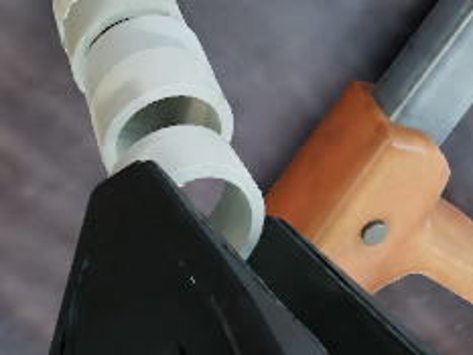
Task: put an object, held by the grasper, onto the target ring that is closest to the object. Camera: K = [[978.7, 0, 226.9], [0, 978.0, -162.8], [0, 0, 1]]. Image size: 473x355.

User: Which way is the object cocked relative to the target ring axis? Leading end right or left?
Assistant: left
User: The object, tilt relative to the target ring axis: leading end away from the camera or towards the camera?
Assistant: away
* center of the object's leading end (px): (171, 188)
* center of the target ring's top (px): (169, 140)
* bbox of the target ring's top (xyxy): [103, 84, 233, 193]
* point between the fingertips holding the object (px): (224, 182)
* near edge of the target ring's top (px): (151, 91)
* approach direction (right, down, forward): [-0.30, -0.41, 0.86]
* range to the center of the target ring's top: 16.0 cm
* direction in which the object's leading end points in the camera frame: [-0.36, -0.27, 0.89]
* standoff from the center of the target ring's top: 9.4 mm
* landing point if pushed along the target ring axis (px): (156, 144)
